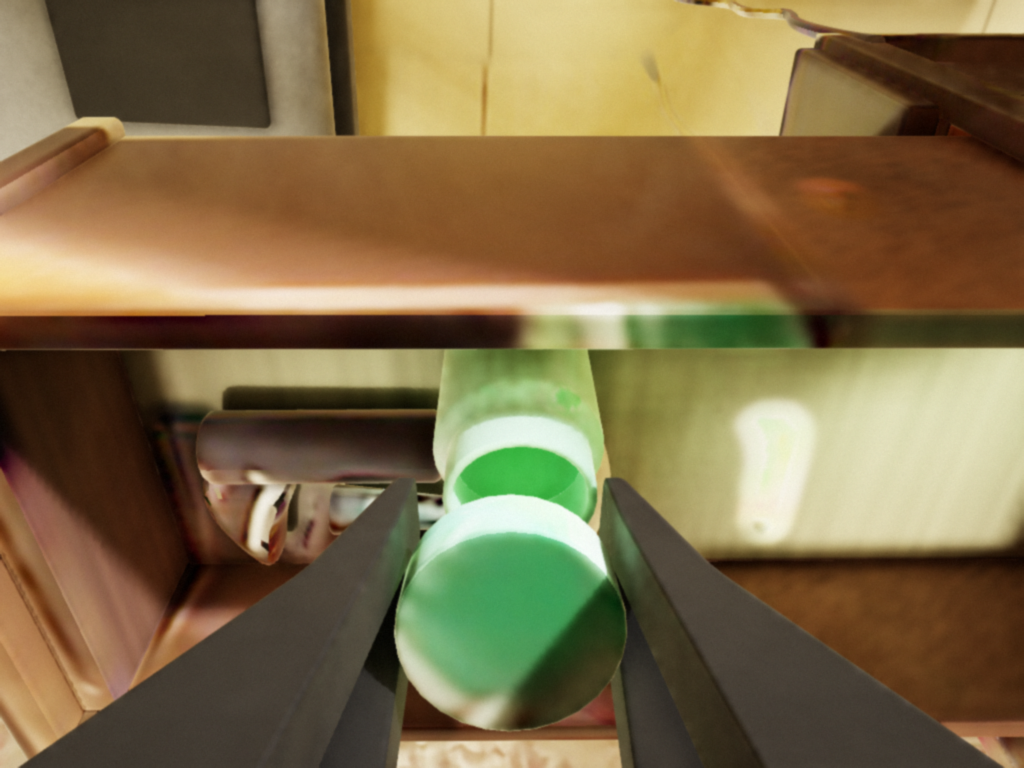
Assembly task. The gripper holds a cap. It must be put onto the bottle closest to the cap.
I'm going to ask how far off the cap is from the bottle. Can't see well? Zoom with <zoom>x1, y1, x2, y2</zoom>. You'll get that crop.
<zoom>290, 370, 660, 740</zoom>
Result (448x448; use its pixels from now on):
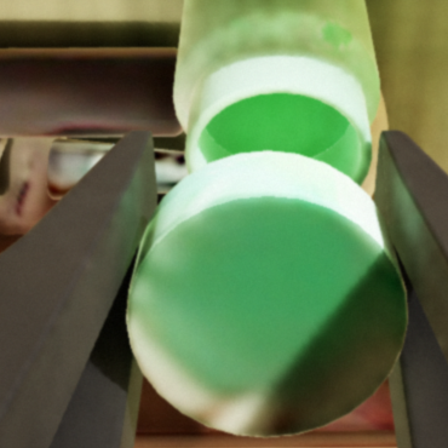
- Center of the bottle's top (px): (278, 160)
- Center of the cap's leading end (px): (266, 265)
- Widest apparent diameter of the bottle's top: 189 px
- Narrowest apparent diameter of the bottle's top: 140 px
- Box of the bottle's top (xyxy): [184, 86, 372, 226]
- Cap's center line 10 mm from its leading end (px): (267, 317)
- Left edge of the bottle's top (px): (183, 162)
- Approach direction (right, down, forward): [-0.01, -0.55, 0.83]
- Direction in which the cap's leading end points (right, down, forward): [-0.01, -0.28, 0.96]
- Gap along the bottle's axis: 17.6 mm
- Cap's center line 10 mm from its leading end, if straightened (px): (267, 339)
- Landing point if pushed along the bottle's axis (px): (265, 160)
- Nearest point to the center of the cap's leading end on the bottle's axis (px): (281, 265)
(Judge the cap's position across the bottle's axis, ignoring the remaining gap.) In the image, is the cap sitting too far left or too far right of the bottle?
Left
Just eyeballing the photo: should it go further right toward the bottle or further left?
It should go further right.
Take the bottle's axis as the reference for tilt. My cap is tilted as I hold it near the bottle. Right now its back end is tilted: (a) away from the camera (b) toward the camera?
b
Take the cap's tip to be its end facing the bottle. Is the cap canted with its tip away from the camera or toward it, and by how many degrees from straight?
Tip away from the camera, 17.2°
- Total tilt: 17.2°
